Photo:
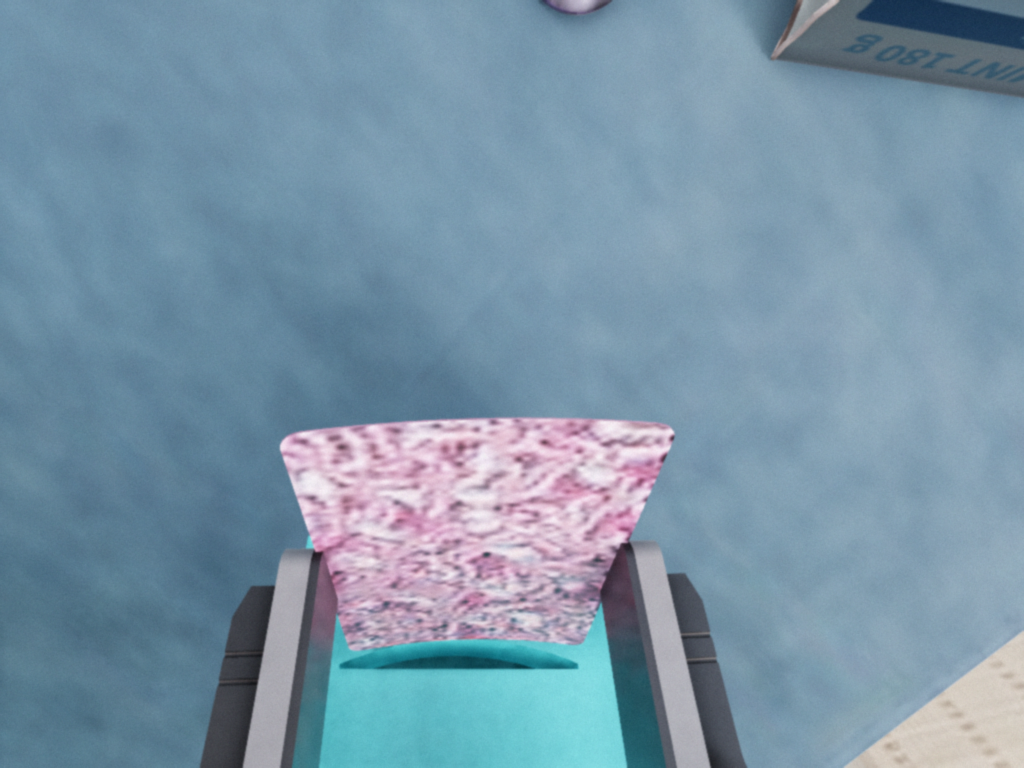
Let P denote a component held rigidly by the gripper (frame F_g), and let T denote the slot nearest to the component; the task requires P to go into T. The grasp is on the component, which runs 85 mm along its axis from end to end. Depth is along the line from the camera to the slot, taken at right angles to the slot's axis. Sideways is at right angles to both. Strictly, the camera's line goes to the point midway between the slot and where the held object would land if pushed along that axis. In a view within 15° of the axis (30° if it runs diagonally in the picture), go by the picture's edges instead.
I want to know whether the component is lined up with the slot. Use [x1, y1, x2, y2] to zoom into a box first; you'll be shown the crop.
[210, 328, 650, 768]
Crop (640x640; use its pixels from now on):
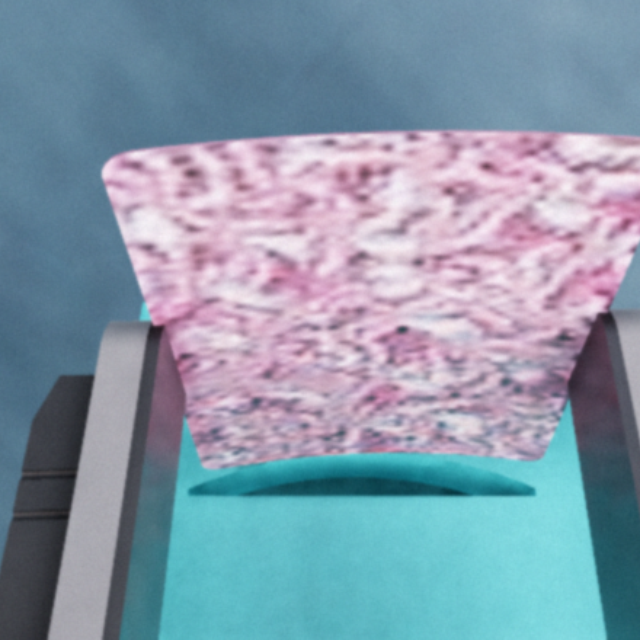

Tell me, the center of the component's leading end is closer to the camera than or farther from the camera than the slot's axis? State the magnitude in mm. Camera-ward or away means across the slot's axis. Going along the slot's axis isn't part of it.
closer, 0.4 mm

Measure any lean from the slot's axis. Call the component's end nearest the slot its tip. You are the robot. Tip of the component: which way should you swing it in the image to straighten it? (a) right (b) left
b

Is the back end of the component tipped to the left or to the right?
left

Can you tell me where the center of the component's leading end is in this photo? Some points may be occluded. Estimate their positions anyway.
[375, 459]

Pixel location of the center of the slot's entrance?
[368, 473]

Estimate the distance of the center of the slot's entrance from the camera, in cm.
16.8 cm

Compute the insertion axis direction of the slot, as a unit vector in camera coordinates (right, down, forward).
[-0.19, 0.64, 0.74]

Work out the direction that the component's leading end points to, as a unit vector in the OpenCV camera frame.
[-0.08, 0.67, 0.74]

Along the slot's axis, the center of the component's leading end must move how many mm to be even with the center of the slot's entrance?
9.0 mm

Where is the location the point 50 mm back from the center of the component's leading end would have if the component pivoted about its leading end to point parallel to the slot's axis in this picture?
[432, 325]

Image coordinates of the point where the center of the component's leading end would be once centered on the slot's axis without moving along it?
[375, 456]
